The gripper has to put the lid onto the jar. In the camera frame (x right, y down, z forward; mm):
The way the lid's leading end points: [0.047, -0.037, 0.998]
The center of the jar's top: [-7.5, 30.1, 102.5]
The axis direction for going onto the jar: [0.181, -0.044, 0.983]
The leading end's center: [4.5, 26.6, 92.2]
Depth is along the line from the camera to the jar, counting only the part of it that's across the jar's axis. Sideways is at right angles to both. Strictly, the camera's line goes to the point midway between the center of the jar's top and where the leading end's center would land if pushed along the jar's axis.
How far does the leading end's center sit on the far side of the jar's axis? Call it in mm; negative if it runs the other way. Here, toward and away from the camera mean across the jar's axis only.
-10
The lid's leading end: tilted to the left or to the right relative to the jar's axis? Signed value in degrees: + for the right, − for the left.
-6
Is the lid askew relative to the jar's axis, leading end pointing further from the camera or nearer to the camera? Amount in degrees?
Further, 4 deg
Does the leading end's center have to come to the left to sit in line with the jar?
Yes
